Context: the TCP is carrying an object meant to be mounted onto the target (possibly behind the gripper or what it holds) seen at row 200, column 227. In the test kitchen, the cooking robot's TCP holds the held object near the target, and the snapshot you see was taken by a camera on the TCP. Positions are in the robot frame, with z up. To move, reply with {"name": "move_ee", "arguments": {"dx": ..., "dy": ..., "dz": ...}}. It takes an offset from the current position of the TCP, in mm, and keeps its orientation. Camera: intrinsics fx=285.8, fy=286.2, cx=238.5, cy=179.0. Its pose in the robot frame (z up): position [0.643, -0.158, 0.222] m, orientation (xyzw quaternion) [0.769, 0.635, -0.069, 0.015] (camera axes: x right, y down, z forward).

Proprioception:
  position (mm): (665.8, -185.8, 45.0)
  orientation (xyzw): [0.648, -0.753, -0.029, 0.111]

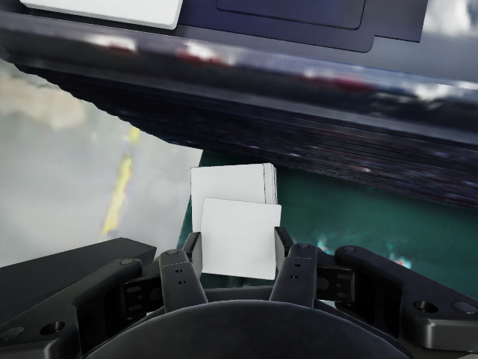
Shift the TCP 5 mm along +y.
{"name": "move_ee", "arguments": {"dx": 0.0, "dy": 5.0, "dz": 0.0}}
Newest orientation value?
[0.648, -0.753, -0.029, 0.111]
